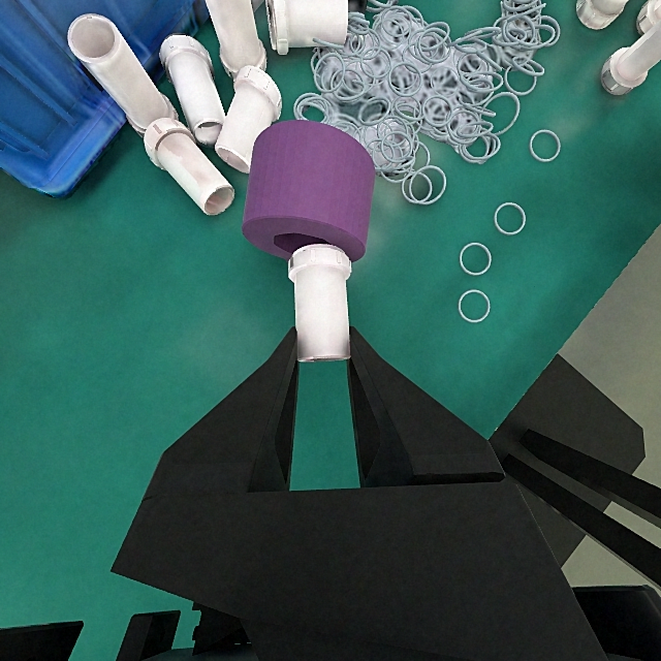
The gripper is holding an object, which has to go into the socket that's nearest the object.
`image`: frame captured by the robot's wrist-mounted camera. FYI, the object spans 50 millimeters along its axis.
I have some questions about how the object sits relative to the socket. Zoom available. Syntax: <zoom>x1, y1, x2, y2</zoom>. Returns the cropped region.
<zoom>210, 180, 430, 400</zoom>
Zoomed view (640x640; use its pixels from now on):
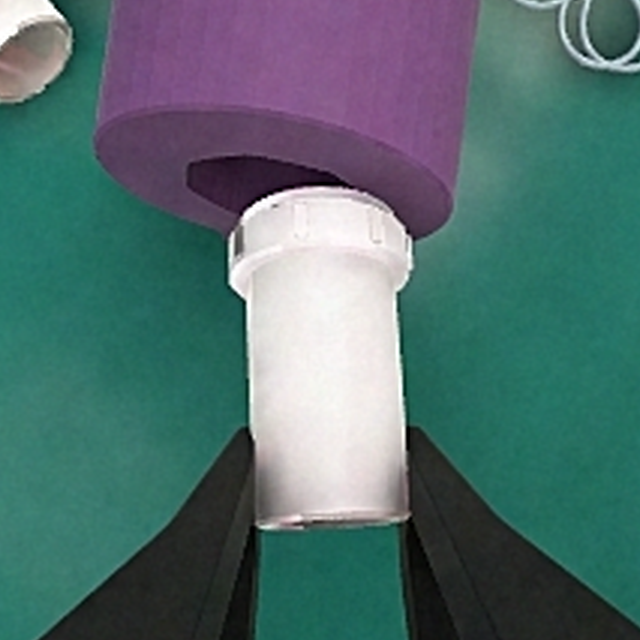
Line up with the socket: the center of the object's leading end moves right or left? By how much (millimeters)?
Left, 7.4 mm
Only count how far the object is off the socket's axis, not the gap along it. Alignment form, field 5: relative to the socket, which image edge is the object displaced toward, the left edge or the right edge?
Right edge
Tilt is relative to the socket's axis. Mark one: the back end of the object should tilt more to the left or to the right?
left
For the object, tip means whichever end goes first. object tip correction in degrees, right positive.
10
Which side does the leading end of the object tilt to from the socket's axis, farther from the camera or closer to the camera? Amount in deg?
Farther, 11°
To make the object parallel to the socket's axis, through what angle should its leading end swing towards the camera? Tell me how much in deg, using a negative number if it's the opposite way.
+11
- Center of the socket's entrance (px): (277, 195)
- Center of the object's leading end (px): (317, 225)
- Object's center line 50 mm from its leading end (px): (333, 521)
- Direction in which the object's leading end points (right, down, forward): [-0.06, -0.98, 0.18]
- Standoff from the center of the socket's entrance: 4.1 mm
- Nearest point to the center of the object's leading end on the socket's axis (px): (274, 219)
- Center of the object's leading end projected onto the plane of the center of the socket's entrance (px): (320, 201)
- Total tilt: 14°
